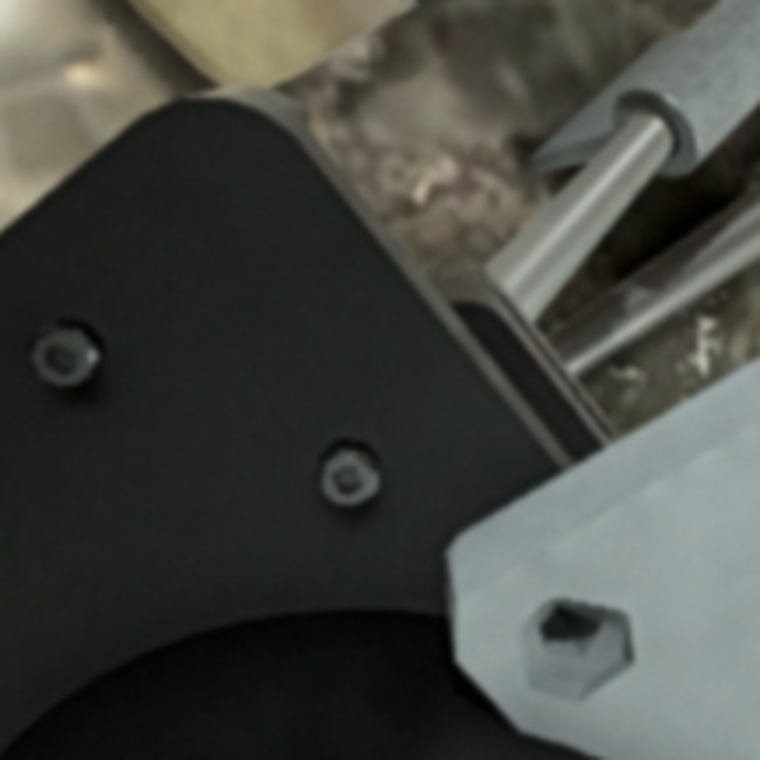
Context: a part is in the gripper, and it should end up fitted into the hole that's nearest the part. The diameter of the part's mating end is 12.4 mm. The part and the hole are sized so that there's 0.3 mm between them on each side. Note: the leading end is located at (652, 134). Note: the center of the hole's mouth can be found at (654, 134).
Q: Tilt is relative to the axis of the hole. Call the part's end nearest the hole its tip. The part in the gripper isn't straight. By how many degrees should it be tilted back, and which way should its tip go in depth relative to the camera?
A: 7°, tip toward the camera
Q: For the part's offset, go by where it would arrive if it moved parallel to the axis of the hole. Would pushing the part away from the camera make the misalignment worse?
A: No
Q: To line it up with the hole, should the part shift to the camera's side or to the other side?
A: the other side
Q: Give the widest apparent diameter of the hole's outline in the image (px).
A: 61 px
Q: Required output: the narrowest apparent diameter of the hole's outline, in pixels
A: 39 px
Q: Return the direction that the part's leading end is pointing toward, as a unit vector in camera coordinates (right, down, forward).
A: [0.58, -0.65, 0.49]
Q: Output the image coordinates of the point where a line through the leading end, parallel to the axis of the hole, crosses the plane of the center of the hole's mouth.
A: (665, 121)
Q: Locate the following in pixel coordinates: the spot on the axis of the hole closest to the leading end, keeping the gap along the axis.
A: (641, 146)
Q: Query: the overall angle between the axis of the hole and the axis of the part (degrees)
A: 7°
